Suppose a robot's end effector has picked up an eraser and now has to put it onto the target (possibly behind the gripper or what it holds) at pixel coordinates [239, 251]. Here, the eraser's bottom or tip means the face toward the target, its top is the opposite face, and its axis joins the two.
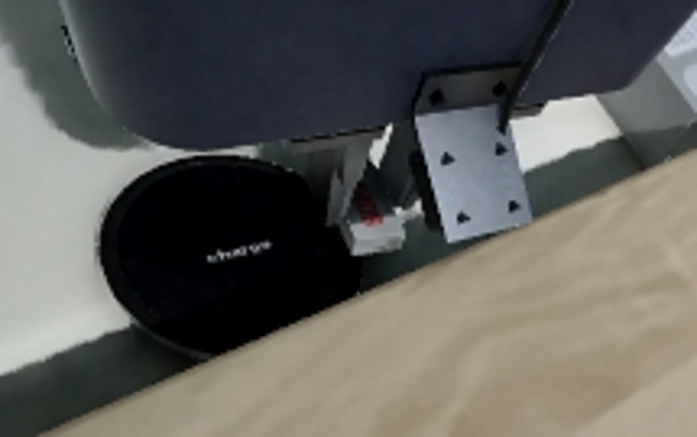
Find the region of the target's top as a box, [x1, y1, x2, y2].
[99, 153, 363, 356]
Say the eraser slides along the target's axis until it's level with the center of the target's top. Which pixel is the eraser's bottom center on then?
x=352, y=235
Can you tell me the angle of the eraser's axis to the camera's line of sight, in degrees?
35 degrees
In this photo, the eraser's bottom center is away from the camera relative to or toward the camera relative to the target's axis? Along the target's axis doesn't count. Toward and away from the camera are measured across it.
Away
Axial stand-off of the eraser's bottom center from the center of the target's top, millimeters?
Unclear at this size: about 0 to 33 mm. A closer look would help.
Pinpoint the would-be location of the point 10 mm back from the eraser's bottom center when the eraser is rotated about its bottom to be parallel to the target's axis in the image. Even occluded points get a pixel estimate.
x=360, y=196
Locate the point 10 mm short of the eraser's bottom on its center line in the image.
x=360, y=195
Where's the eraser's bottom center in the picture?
x=357, y=210
